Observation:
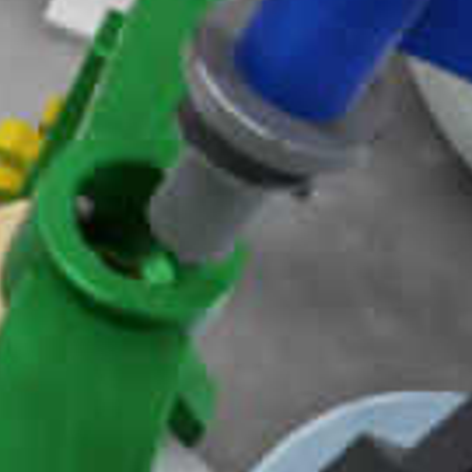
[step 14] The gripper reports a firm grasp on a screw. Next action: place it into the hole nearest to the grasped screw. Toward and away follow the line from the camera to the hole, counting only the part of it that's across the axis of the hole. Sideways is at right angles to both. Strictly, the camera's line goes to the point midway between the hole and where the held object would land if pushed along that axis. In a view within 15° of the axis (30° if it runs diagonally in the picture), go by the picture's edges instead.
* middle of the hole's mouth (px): (145, 217)
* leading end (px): (187, 231)
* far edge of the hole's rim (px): (176, 171)
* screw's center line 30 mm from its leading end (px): (292, 72)
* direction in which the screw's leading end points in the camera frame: [-0.42, 0.67, 0.61]
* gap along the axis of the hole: 10.8 mm
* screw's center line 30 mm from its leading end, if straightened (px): (287, 82)
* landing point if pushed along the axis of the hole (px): (157, 276)
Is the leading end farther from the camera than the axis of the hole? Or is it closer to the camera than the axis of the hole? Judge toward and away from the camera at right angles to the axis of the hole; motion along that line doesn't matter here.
closer
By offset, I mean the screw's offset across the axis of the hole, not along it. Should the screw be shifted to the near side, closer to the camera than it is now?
No
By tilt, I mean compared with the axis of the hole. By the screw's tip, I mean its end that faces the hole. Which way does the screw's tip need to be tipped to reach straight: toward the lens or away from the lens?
Away from the lens, by 4°.
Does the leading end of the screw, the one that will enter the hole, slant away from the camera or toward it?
toward
